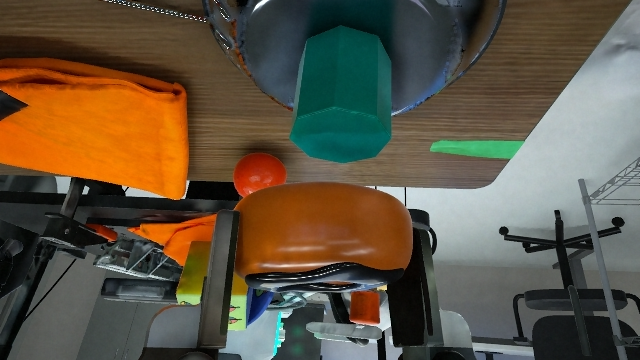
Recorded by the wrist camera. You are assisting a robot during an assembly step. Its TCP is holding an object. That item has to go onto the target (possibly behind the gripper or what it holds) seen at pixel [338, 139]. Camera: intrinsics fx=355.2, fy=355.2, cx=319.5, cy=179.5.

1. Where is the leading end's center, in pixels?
[321, 205]
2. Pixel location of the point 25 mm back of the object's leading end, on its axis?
[319, 278]
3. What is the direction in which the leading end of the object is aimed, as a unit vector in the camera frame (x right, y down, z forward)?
[0.02, -0.93, 0.37]
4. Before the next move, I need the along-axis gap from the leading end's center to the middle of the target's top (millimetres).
28.4 mm
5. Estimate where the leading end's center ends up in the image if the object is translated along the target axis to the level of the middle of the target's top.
[327, 137]
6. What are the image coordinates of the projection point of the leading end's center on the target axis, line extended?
[333, 207]
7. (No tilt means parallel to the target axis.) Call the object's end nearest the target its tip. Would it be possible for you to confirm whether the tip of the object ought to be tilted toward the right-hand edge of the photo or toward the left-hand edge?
It ought to be tilted toward the right-hand edge.
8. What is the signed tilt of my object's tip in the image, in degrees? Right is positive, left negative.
-3.5°
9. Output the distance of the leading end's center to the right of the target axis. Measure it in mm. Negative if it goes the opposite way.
-4.5
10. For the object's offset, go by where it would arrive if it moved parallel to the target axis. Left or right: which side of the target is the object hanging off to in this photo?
left
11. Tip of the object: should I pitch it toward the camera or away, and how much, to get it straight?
Away, 4.0°
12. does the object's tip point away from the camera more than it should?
no
